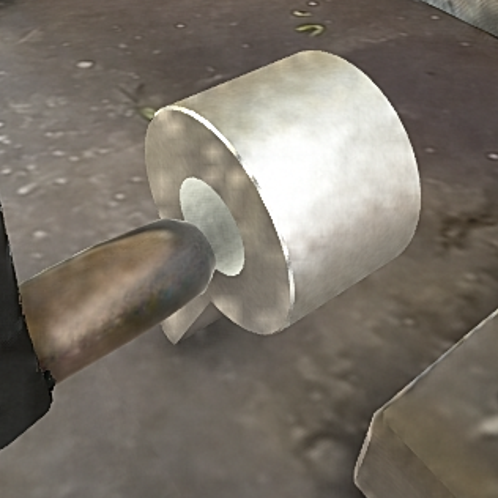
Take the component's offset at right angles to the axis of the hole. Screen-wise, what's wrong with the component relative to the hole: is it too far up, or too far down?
It's too far down on the screen.
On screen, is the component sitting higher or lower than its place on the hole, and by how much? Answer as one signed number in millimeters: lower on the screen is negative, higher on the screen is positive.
-3 mm
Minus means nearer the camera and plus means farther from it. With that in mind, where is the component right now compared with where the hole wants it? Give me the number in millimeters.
+6 mm
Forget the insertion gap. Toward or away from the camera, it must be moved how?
Toward the camera
